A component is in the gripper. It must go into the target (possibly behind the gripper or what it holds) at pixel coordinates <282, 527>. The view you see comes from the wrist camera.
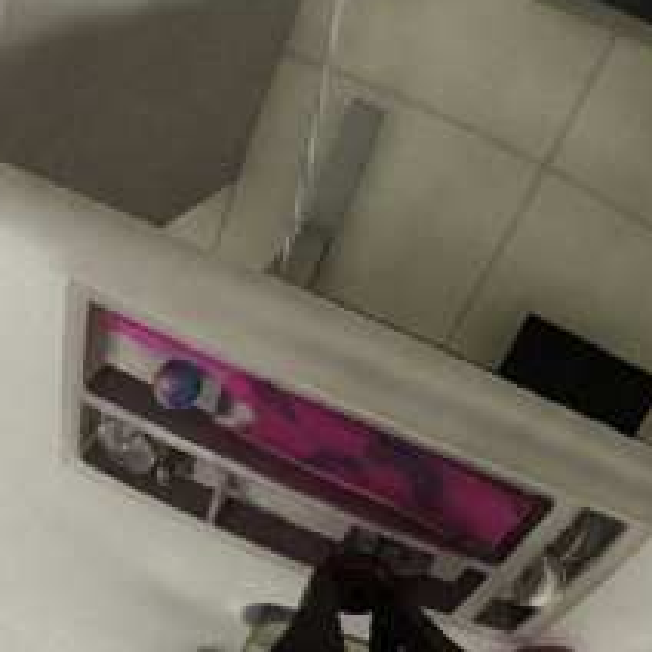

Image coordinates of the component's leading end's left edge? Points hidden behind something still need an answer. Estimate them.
[323, 566]
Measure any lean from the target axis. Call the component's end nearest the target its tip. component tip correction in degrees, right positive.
8
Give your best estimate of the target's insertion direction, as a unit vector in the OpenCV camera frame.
[0.13, -0.51, 0.85]
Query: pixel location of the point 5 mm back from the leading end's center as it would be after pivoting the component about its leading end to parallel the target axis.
[353, 586]
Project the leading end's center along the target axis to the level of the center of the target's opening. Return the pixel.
[361, 549]
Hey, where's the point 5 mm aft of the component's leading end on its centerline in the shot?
[356, 584]
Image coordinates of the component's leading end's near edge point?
[363, 549]
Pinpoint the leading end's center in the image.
[356, 573]
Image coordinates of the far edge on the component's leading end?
[348, 594]
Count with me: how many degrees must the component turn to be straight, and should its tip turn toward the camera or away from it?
10 degrees, toward the camera.
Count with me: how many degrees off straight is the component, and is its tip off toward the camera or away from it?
10 degrees, away from the camera.
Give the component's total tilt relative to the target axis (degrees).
13°
